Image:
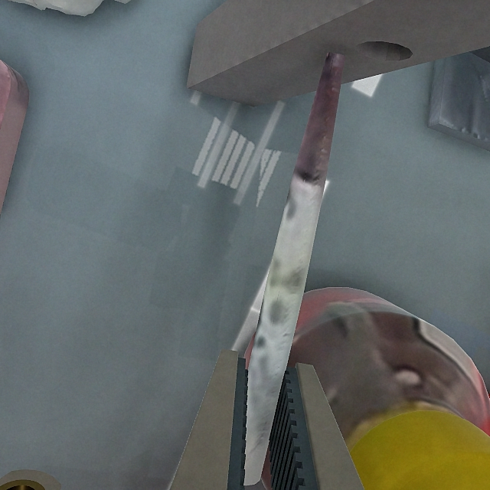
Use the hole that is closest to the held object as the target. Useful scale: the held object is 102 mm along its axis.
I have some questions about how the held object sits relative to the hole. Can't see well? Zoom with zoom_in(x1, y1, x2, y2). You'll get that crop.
zoom_in(190, 0, 430, 240)
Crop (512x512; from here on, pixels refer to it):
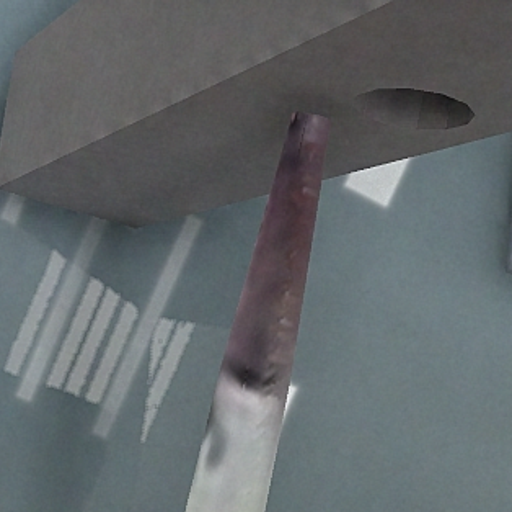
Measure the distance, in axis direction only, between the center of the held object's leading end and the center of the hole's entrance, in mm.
1.3
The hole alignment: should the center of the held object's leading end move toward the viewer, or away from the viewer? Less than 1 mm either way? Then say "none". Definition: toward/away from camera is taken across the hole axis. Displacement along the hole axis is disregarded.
Toward
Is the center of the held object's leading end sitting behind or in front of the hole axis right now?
Behind
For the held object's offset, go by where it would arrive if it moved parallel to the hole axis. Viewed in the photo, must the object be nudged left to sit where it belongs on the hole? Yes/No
No
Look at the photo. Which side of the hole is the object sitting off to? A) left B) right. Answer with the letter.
A
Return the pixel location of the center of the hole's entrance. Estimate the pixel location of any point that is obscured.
[412, 109]
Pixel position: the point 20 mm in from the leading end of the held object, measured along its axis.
[266, 323]
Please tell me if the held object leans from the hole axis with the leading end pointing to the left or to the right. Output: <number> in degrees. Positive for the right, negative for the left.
2.2
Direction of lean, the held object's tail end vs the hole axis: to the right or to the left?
Left
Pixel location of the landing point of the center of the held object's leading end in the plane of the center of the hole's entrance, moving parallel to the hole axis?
[314, 102]
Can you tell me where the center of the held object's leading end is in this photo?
[311, 117]
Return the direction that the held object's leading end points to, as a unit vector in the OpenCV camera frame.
[0.19, -0.96, -0.22]
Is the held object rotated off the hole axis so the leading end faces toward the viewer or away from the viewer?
Toward
